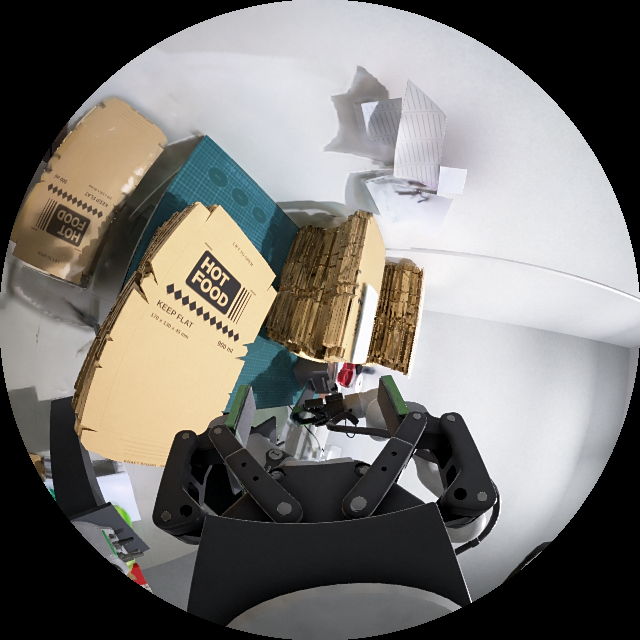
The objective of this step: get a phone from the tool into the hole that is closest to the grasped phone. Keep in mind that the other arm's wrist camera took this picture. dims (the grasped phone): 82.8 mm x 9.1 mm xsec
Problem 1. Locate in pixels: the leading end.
(312, 384)
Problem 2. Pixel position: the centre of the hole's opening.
(313, 384)
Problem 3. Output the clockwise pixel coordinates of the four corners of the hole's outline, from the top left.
(309, 377), (312, 377), (317, 390), (314, 390)
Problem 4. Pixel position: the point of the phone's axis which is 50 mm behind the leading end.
(307, 395)
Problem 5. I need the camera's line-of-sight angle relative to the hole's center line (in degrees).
55.8 degrees
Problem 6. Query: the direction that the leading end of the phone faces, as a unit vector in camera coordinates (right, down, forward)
[0.36, -0.63, 0.69]
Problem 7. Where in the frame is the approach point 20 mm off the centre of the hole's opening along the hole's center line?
(312, 388)
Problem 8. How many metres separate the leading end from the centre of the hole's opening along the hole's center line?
Unclear at this size: about 0.0000 to 0.0660 m. A closer look would help.
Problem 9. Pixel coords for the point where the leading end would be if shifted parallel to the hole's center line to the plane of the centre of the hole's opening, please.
(312, 384)
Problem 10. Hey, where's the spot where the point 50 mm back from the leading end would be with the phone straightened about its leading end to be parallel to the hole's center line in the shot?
(310, 395)
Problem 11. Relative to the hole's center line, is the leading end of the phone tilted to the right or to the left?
right
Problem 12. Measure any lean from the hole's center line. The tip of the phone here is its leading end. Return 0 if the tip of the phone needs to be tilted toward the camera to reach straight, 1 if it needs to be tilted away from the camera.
1
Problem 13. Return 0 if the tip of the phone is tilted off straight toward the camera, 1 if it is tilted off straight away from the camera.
0
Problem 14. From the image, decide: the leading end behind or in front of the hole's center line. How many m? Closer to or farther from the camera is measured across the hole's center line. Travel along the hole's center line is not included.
Can't tell exactly from this view: probably between 0.0160 m in front and 0.0120 m behind. I'd look again from closer, or from another side.
